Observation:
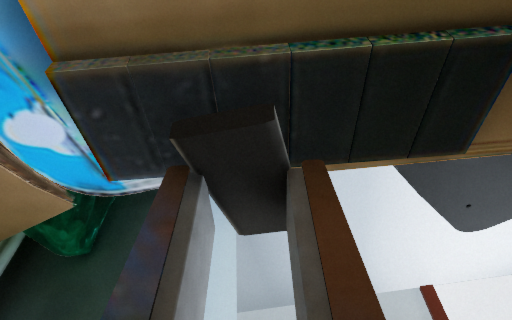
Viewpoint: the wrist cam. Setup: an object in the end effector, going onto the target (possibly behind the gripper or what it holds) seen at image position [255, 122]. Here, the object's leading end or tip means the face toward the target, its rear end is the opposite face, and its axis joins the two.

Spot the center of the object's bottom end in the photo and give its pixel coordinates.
(251,176)
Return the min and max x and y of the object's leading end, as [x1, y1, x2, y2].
[172, 101, 303, 220]
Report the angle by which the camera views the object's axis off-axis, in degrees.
56 degrees
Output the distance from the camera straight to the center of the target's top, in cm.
9.0 cm
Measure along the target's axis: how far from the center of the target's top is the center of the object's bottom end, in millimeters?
23.0 mm
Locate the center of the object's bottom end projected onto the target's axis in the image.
(260,183)
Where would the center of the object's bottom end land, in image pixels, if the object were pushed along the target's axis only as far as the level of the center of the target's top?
(247,114)
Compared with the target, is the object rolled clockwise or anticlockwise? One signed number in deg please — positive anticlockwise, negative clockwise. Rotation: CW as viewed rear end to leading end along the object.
11
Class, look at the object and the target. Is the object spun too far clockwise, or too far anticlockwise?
anticlockwise
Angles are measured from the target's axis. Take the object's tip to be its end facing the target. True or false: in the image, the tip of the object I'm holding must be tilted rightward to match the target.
False
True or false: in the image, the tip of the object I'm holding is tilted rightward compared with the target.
True
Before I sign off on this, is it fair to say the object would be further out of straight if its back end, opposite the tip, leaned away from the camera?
Yes
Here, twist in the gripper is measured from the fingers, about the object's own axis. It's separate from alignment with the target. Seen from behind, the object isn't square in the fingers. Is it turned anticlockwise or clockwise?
anticlockwise
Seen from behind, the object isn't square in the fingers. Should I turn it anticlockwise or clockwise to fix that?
clockwise
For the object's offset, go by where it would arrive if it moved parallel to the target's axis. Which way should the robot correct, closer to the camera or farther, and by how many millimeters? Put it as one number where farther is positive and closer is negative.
+2.8 mm
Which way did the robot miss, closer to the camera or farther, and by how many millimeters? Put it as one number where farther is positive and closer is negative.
-2.8 mm
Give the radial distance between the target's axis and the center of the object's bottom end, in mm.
3.4 mm
